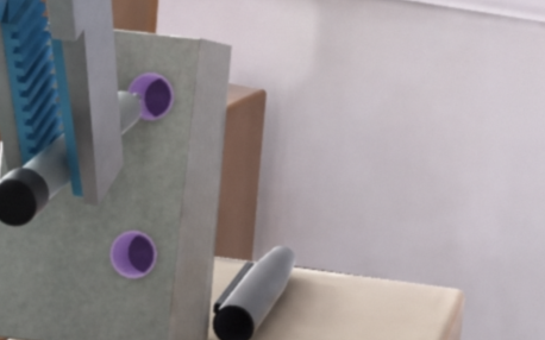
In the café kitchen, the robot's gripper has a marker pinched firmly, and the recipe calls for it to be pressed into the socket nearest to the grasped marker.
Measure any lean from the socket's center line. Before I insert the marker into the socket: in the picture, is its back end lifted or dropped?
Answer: Dropped

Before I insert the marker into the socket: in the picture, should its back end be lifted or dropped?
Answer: Lifted

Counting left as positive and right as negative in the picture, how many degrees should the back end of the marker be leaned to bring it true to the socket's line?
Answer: -9°

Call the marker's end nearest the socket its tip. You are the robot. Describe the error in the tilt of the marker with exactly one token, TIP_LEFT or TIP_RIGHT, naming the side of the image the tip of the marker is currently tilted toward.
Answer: TIP_RIGHT

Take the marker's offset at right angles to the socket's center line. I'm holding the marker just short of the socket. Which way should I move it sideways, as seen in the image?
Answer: Right.
